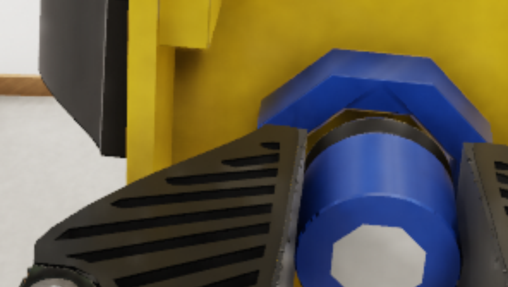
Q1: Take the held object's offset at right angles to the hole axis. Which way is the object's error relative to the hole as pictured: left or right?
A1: Right

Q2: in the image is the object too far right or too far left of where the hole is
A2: too far right

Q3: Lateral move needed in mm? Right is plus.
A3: -1.0 mm

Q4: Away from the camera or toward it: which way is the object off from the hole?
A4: toward
